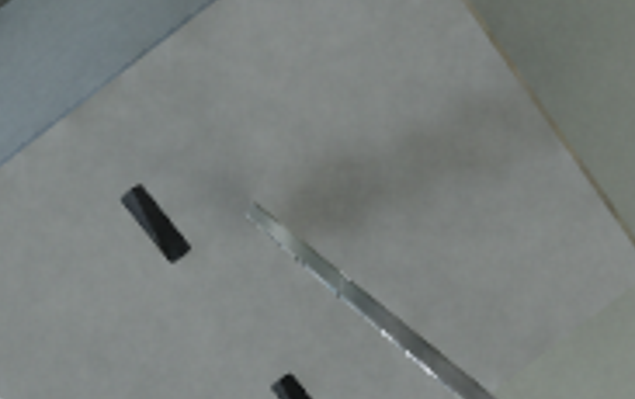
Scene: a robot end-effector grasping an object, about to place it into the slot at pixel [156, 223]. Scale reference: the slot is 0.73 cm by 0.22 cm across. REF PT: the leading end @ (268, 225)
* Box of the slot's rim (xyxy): [118, 182, 192, 265]
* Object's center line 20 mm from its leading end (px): (337, 282)
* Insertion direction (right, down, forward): [-0.20, -0.30, 0.93]
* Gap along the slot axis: 1.2 mm
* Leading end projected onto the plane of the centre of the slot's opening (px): (266, 221)
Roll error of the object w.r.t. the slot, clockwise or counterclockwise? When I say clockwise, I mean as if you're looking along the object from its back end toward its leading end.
Counterclockwise
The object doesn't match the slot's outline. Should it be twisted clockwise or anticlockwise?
clockwise
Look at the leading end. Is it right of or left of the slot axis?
Right
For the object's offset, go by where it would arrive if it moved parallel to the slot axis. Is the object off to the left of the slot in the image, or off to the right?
It's off to the right.
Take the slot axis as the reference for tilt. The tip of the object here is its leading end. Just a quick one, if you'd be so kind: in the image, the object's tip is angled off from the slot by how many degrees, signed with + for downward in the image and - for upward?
+3°
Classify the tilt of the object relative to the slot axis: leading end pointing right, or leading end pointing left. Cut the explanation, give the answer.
Left
